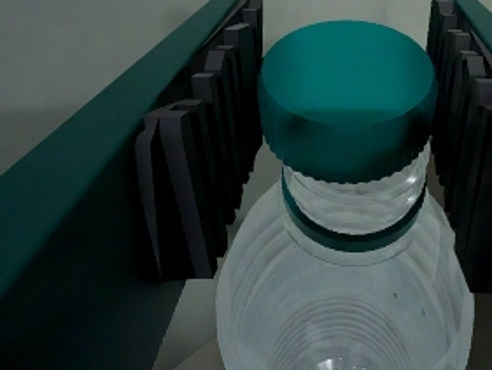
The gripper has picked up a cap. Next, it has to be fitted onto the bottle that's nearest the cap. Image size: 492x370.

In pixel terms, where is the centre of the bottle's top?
(356, 136)
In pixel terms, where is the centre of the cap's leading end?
(346, 114)
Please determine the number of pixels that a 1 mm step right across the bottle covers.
5.3
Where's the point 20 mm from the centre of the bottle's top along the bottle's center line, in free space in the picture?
(362, 53)
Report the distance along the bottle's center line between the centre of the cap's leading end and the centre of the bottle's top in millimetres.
2.9 mm
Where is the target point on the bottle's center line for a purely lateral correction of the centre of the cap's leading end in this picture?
(357, 126)
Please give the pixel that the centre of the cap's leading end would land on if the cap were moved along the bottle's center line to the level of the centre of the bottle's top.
(346, 124)
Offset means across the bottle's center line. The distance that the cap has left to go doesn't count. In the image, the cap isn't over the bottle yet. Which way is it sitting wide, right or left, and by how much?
Left, 2.1 mm
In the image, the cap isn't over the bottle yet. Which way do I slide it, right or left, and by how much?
Right, 2.1 mm
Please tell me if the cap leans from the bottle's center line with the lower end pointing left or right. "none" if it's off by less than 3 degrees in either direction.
none
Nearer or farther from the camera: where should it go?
nearer
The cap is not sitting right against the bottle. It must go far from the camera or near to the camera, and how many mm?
Near to the camera, by 2.8 mm.
